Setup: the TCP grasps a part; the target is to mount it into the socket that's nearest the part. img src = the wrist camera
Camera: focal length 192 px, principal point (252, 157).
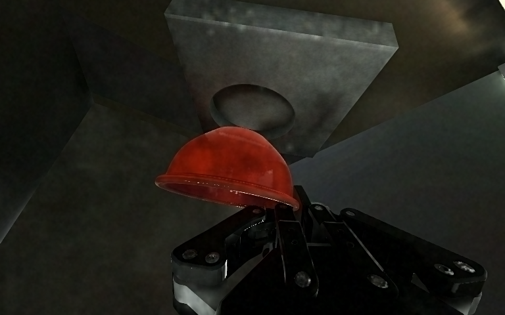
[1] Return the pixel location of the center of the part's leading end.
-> (240, 139)
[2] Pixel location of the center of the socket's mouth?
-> (251, 117)
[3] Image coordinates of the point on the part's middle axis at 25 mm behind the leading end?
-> (234, 166)
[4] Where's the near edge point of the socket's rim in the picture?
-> (259, 85)
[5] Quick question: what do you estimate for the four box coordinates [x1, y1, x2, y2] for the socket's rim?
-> [209, 84, 295, 140]
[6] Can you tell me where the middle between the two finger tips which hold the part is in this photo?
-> (287, 195)
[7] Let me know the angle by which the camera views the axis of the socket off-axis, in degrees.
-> 52.9
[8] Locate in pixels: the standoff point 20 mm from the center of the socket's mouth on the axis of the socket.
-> (248, 135)
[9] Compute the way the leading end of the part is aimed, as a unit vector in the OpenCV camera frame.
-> [0.16, -0.93, 0.33]
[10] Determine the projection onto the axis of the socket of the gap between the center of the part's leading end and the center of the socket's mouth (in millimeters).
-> 25
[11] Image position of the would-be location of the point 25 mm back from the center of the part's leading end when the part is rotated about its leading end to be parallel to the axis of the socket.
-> (235, 165)
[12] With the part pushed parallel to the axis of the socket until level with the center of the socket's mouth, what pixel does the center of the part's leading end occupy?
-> (245, 116)
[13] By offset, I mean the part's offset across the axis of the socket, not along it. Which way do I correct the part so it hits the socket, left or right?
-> right
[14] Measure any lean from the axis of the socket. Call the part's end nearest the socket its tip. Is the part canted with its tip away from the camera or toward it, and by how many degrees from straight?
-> Tip toward the camera, 6.5°
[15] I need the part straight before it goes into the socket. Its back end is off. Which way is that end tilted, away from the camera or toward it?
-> Away from the camera.
